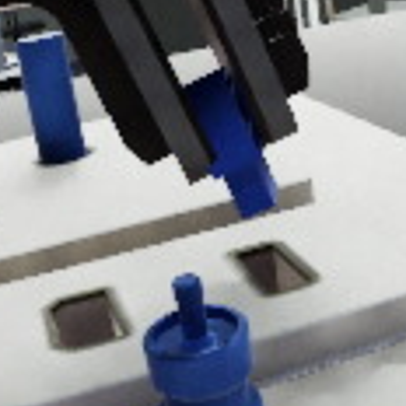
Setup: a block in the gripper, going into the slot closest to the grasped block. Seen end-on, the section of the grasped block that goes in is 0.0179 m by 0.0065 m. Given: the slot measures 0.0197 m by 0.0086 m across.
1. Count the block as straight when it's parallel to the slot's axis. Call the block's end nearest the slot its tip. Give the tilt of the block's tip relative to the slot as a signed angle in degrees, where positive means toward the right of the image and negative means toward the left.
+17°
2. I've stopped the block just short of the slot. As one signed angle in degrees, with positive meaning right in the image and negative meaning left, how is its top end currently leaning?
-17°
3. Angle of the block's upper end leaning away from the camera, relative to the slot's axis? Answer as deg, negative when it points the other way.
9
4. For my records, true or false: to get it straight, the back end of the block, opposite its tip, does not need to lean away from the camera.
True
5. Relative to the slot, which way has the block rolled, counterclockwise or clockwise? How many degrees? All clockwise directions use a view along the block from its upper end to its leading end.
Clockwise, 20°
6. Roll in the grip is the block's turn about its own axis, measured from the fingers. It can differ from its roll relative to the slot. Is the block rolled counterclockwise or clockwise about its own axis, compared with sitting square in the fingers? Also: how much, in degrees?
Clockwise, 11°
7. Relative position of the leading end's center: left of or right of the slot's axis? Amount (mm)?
0 mm
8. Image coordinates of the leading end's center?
(261, 202)
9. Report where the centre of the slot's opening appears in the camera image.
(270, 266)
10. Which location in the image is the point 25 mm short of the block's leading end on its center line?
(203, 80)
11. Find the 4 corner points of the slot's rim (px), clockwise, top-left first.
(234, 254), (273, 243), (311, 280), (267, 293)
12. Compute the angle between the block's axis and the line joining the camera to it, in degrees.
79°
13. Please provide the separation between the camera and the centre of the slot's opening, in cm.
14.6 cm
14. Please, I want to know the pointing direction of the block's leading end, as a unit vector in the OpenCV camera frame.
[0.43, 0.89, 0.17]
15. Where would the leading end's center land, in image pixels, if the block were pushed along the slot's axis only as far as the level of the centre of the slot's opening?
(270, 266)
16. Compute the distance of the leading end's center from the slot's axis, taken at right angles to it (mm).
0 mm
